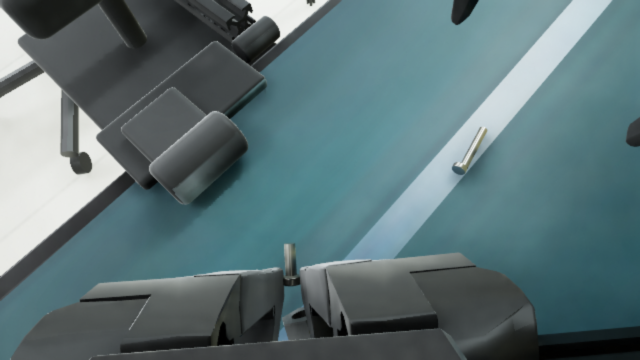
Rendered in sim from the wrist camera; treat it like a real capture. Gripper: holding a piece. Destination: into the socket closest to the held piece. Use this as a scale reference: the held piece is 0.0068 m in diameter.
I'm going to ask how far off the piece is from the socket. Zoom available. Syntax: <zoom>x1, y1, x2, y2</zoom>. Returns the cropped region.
<zoom>250, 220, 360, 330</zoom>
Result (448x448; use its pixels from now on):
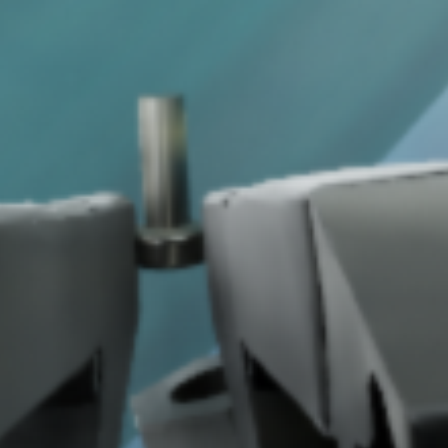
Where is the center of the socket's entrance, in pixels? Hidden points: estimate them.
(212, 382)
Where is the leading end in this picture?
(171, 262)
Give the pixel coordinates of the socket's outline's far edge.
(207, 369)
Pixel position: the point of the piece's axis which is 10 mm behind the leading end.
(164, 145)
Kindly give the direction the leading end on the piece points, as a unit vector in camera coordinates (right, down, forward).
[0.05, 1.00, 0.00]
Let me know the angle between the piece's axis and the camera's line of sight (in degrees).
76°
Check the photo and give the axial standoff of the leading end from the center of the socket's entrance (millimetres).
10.9 mm
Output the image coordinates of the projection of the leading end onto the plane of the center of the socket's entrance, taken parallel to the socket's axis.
(209, 382)
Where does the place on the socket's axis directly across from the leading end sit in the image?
(173, 261)
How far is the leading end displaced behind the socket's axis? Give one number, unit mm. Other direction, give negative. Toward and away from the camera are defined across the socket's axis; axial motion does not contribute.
0.1
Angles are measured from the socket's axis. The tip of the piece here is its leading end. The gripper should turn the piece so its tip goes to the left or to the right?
So the tip goes to the right.
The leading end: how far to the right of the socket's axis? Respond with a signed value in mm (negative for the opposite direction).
-0.2
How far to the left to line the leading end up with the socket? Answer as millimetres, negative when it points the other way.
-0.2
